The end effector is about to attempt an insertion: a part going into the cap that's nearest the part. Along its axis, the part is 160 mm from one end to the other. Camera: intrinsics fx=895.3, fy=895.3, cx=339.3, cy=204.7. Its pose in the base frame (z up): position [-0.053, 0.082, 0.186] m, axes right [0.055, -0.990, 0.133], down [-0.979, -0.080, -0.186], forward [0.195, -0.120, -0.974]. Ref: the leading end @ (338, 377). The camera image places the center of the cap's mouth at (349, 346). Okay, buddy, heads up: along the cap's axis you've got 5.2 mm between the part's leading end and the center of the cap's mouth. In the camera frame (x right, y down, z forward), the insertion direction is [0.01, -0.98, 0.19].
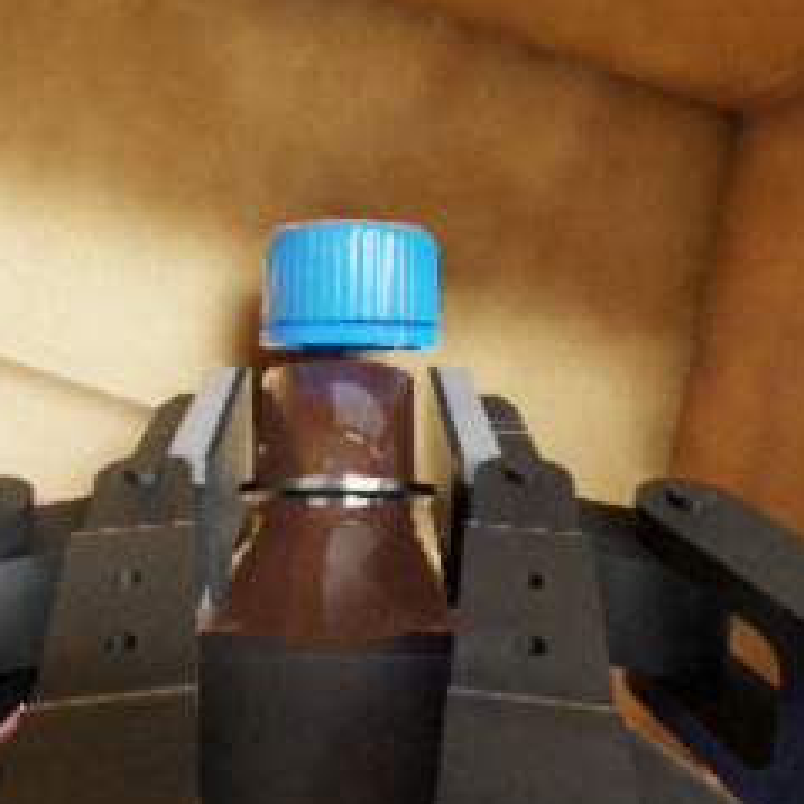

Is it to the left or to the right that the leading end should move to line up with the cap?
right

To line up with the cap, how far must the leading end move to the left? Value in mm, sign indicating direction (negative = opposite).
-1.7

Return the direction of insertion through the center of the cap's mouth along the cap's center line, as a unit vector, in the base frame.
[1.00, 0.04, 0.00]

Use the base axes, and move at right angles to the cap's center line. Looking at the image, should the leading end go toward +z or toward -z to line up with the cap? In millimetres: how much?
Unclear from this view: somewhere between 13.0 mm -z and 4.0 mm +z. A closer look or another angle would help.

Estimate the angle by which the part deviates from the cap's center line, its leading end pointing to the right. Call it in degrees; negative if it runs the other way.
0

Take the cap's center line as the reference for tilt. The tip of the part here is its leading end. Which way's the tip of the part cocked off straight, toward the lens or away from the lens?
Away

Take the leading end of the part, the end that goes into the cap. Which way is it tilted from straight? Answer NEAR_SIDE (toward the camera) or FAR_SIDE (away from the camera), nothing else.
FAR_SIDE

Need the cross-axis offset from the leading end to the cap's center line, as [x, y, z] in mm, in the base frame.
[0.1, -1.6, 1.1]
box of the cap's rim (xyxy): [273, 343, 426, 349]
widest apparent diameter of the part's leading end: 149 px
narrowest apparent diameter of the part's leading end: 32 px
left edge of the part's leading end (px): (264, 376)
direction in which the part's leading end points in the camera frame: [0.01, -0.92, 0.40]
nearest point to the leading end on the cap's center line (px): (348, 377)
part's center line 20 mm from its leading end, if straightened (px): (337, 501)
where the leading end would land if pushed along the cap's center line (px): (339, 346)
